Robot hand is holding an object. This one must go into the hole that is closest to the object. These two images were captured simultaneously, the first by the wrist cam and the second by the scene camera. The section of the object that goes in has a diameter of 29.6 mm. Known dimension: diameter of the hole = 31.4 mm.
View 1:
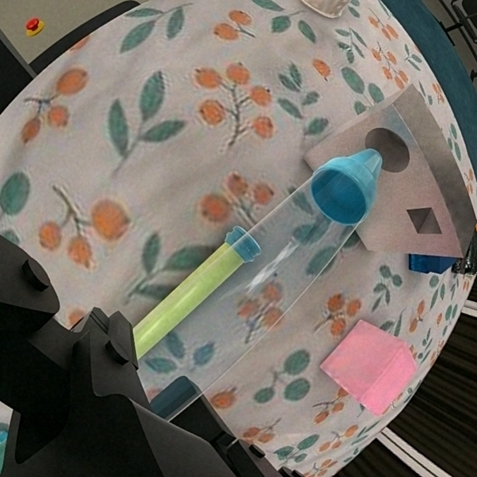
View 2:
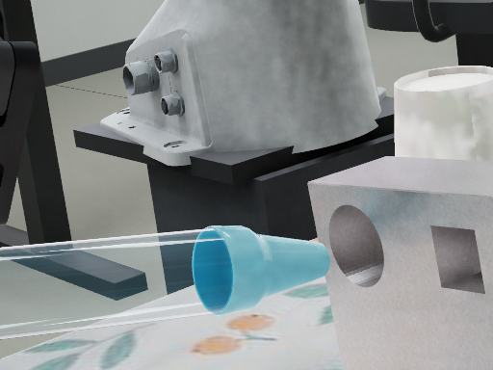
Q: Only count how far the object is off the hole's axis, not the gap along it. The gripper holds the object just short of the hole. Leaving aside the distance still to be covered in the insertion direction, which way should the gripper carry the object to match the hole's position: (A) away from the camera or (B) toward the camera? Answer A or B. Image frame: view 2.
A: B
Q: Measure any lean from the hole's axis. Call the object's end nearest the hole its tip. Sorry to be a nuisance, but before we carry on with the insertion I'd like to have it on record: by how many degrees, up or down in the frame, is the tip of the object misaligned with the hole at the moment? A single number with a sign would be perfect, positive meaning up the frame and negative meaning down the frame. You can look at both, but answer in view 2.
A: -12°
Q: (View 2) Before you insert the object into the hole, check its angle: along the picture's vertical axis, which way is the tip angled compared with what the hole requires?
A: Down
